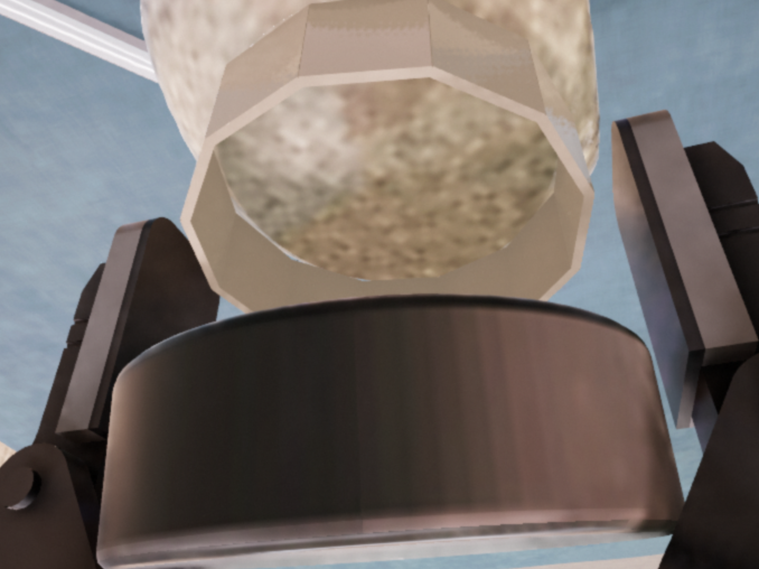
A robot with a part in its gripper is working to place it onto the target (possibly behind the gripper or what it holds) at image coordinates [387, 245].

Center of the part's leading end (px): (384, 387)
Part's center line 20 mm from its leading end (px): (394, 552)
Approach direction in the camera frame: [0.00, -0.77, 0.64]
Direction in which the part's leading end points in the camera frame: [-0.06, -0.92, 0.39]
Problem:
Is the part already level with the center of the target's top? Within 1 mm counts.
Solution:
No
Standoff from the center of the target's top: 21.0 mm
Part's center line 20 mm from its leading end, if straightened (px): (383, 542)
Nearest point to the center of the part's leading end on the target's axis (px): (386, 367)
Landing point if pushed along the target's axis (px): (385, 266)
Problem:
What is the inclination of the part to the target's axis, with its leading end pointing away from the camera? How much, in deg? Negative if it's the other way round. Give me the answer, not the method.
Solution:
-17
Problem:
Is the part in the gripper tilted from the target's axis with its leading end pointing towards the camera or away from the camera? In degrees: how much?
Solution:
Towards, 17 degrees
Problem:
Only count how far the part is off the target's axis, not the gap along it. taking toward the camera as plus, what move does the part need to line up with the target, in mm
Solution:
+4.7 mm
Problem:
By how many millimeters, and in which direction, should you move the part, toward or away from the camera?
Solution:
4.7 mm toward the camera
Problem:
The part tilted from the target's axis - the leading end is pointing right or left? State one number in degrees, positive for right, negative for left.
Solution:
-4
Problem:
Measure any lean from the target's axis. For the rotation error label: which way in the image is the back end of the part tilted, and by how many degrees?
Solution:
Right, 4°
